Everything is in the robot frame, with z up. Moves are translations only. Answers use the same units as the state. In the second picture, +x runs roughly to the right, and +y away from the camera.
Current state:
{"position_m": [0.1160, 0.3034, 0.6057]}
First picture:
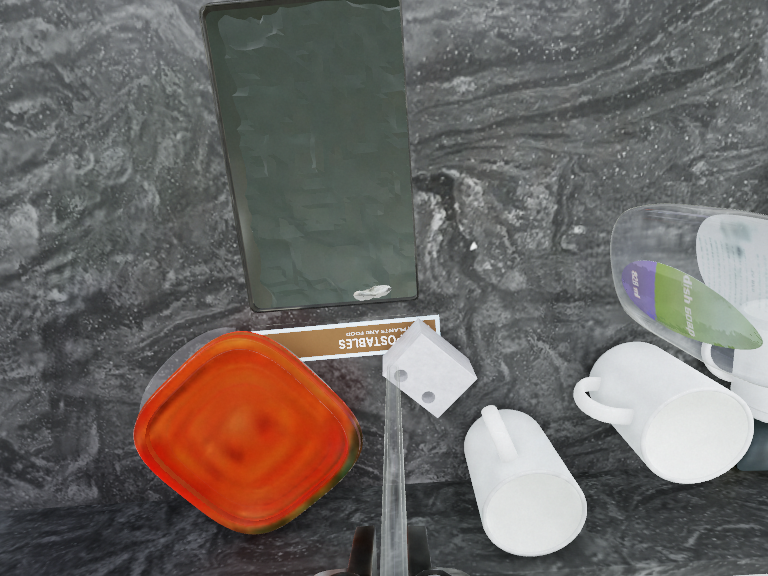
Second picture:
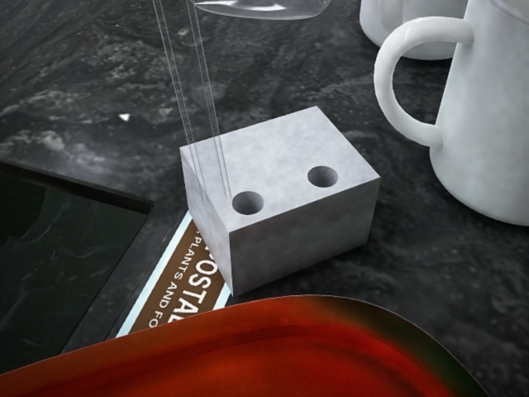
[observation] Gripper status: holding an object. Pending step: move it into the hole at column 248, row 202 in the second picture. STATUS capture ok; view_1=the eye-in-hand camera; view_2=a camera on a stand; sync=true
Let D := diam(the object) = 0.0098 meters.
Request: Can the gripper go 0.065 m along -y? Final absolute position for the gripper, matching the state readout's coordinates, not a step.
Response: [0.1160, 0.2384, 0.6057]
